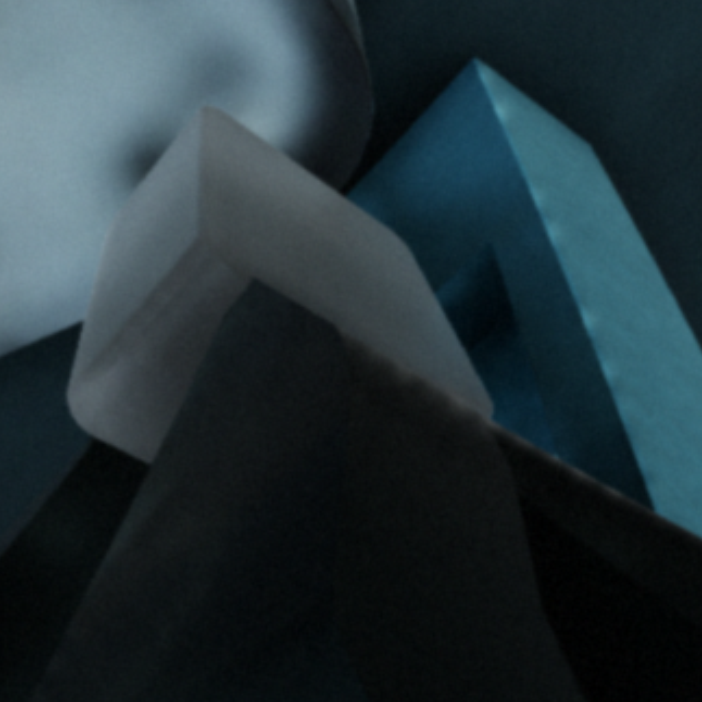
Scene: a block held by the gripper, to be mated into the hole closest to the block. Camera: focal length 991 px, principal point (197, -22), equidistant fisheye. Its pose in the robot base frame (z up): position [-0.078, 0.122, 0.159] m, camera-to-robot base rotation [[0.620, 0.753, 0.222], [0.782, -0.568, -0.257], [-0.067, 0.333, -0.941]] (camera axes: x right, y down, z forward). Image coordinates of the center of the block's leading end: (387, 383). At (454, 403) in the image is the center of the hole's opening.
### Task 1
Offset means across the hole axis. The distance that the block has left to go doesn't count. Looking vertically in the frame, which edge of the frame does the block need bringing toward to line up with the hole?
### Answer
The top edge
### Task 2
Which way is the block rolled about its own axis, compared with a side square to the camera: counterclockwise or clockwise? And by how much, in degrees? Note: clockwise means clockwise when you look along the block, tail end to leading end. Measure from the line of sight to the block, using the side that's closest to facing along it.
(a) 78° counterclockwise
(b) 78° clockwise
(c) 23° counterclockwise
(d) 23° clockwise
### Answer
d
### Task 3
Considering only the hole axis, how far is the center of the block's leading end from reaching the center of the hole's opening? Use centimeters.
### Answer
1.1 cm
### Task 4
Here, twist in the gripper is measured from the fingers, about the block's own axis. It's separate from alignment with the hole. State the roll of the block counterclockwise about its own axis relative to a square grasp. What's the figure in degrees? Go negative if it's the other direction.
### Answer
9
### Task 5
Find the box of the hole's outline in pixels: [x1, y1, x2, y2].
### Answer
[375, 239, 564, 594]
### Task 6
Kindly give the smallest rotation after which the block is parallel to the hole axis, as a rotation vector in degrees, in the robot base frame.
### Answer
[0, -2, 1]
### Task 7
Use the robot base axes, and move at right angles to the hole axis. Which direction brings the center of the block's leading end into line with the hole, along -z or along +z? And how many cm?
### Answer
0.3 cm -z
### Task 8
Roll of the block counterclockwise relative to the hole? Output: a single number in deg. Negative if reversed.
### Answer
10
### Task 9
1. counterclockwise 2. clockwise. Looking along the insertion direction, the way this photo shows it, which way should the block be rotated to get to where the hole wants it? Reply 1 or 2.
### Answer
2
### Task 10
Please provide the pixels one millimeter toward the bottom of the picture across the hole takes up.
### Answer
8.0
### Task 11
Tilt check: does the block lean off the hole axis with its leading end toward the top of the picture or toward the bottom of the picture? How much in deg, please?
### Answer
0°
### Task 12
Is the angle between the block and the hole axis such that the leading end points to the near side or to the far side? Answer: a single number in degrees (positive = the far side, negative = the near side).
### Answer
2
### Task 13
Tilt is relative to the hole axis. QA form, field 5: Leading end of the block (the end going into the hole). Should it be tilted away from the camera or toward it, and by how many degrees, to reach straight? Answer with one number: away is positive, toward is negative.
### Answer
-2°
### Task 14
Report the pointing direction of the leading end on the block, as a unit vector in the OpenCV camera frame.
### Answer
[0.80, 0.58, 0.18]
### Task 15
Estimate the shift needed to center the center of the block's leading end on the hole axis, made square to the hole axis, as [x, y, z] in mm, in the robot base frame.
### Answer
[-0.1, 0.5, -2.5]
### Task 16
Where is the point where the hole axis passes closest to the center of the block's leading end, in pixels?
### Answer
(389, 366)
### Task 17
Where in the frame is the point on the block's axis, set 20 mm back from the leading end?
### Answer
(255, 305)
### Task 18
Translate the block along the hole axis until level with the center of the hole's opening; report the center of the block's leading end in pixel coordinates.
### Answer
(453, 419)
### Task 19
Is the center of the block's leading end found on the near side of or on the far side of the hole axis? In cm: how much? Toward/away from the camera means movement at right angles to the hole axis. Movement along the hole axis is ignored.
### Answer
0.2 cm to the near side
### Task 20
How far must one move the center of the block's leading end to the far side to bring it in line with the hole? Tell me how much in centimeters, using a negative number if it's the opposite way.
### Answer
0.2
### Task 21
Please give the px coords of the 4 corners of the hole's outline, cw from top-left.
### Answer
(375, 347), (490, 239), (564, 479), (403, 594)
